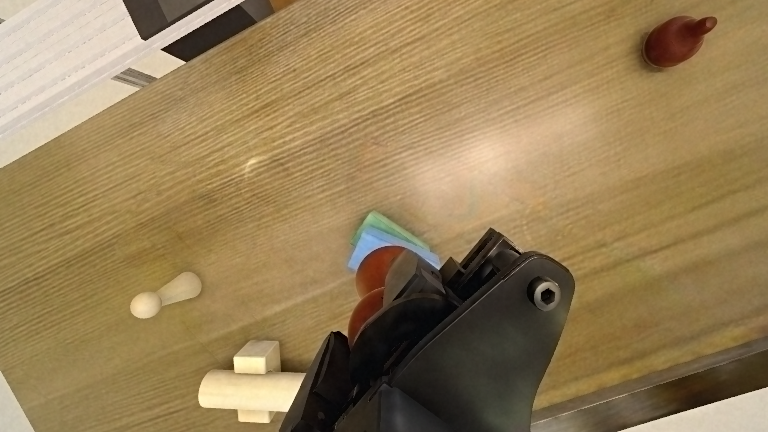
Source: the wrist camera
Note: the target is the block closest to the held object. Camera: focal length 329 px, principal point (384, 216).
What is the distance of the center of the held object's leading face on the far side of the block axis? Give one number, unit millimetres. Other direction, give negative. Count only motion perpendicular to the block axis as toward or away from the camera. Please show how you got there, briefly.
Leading end at (392, 281), block at (393, 266)
Gap along the axis ≈ 52.9 mm
Pushed straight on, it lands at (398, 257)
Its miss has a component of 10.1 px nearer to the camera
Scale that way ≈ 1.41 px/mm
Offset = 10.1 / 1.41 = 7.2 mm
So: -7.2
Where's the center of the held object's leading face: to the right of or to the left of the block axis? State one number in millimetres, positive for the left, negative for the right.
-2.0
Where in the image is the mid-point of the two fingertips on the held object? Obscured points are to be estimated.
(386, 314)
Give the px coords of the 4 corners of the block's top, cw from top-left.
(361, 230), (441, 265), (424, 302), (345, 267)
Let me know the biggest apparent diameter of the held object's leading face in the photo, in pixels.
75 px
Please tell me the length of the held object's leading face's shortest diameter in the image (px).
72 px
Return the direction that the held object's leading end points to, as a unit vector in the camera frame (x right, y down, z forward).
[0.03, -0.12, 0.99]
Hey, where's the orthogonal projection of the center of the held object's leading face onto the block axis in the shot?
(386, 293)
